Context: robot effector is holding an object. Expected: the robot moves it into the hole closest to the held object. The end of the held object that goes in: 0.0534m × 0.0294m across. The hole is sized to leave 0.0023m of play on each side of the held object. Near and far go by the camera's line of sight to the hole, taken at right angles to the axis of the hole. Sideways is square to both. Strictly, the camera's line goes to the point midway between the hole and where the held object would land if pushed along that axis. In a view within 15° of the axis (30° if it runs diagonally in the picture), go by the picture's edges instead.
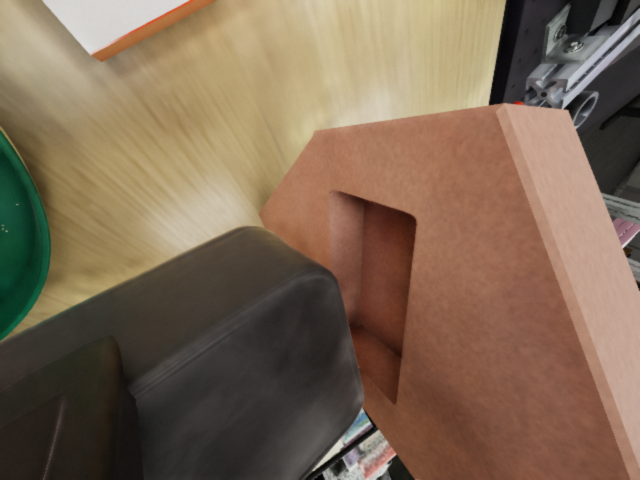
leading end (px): [320, 313]
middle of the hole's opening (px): [360, 295]
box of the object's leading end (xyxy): [273, 231, 367, 389]
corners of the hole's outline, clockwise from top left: [328, 188], [422, 212], [394, 412], [331, 334]
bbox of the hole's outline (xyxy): [328, 188, 422, 412]
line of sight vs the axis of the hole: 58 degrees
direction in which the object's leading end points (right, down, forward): [0.77, -0.44, 0.46]
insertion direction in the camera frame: [0.87, -0.21, 0.45]
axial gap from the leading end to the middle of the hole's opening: 14 mm
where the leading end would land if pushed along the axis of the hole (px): [361, 296]
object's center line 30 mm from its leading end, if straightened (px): [196, 363]
